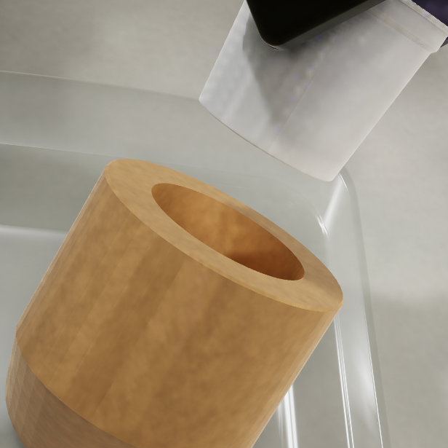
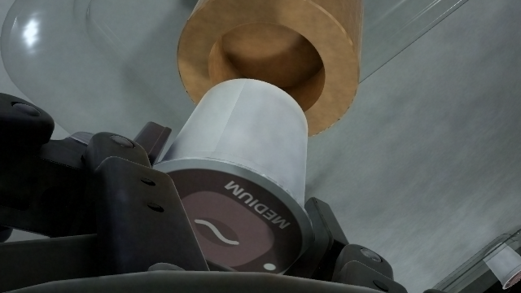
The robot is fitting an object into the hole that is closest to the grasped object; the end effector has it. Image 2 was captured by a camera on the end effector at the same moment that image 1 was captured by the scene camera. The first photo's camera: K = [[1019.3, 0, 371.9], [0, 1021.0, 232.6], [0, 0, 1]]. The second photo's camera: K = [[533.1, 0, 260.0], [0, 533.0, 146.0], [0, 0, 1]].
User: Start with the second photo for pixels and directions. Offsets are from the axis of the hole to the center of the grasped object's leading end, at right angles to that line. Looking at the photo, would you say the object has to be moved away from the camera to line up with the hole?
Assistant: No
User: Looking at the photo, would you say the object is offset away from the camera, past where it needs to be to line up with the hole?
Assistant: Yes
